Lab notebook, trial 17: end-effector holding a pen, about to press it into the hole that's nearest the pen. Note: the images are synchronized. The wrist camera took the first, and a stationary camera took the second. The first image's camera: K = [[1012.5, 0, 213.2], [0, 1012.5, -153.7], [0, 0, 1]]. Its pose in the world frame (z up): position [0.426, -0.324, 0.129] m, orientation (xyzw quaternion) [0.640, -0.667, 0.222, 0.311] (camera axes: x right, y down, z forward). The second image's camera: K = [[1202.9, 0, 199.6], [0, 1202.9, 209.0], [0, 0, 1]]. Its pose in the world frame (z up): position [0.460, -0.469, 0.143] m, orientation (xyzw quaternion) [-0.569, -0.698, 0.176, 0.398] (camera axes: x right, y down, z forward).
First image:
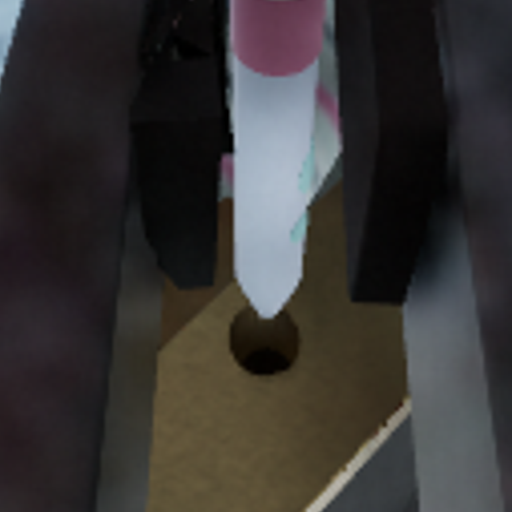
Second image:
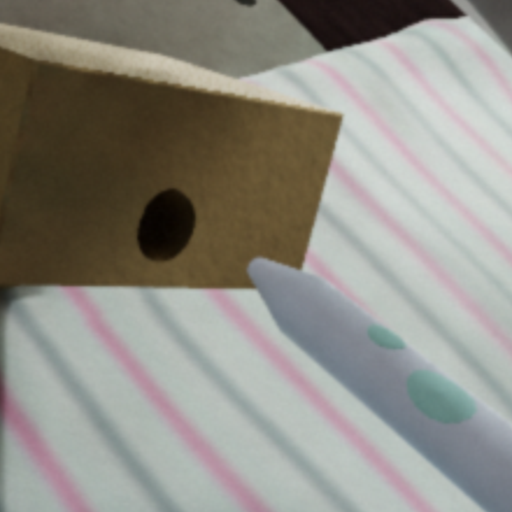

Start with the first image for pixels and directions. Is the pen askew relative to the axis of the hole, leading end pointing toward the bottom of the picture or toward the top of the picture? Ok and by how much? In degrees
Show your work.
Leading end at (267, 307)
50 mm back along its center line: (274, 107)
If it were straight, that would be at (261, 193)
The difference has a component of 89.5 px toward the top of the picture
At about 9.04 px/mm, that's 89.5 / 9.04 = 9.9 mm
Its tail end leans asin(9.9 / 50) = 11° that way, so its leading end points toward the bottom of the picture
=> Down, 11 degrees
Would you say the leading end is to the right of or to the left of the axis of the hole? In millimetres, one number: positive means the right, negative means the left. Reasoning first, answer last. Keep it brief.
Leading end at (267, 307), hole at (264, 338)
Gap along the axis ≈ 20.2 mm
Pushed straight in, it lands at (268, 338)
Its miss has a component of 4.2 px to the right
Scale that way ≈ 6.25 px/mm
Offset = 4.2 / 6.25 = 0.7 mm
=> 0.7
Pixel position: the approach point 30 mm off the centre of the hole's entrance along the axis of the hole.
(261, 291)
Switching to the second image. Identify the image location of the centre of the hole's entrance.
(167, 225)
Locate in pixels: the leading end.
(256, 267)
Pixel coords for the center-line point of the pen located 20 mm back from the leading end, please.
(341, 337)
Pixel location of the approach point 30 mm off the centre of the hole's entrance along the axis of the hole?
(309, 293)
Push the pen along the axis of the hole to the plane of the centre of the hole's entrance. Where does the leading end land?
(164, 223)
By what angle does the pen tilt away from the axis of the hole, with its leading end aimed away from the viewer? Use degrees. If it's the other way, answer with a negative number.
7
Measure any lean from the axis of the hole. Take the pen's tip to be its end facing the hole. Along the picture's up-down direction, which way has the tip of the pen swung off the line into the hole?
Upward
